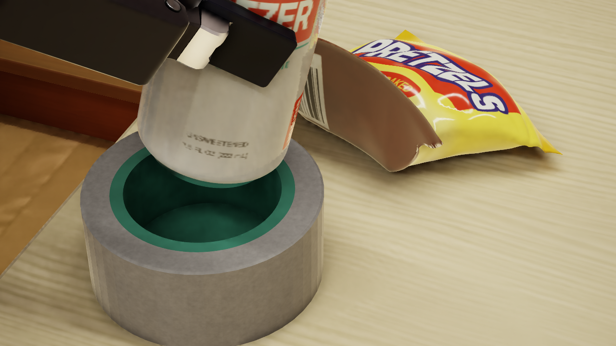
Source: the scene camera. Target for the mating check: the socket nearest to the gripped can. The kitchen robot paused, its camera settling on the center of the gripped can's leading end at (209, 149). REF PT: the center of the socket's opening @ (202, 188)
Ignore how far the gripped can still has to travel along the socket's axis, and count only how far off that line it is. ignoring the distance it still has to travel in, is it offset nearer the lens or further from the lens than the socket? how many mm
further from the lens, 6.9 mm
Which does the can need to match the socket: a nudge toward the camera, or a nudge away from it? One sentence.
It needs a nudge toward the camera.
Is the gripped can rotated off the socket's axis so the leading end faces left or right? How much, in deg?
left, 13°
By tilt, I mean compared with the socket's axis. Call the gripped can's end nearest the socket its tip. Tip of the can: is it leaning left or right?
Left.
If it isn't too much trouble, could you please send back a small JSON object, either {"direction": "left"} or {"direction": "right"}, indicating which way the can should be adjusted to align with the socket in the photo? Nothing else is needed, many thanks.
{"direction": "left"}
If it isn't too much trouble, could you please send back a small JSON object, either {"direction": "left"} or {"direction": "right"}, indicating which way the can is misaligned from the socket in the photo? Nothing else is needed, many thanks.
{"direction": "right"}
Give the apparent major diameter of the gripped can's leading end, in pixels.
124 px
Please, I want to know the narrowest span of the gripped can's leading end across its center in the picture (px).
76 px
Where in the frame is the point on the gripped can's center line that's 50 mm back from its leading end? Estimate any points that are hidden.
(233, 41)
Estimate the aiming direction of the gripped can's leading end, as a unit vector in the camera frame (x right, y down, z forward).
[-0.22, 0.76, 0.62]
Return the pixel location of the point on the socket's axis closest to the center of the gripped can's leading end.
(200, 161)
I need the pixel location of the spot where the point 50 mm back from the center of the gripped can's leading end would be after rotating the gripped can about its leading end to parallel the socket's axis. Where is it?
(202, 40)
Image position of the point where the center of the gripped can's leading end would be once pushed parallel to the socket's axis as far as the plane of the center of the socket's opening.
(210, 176)
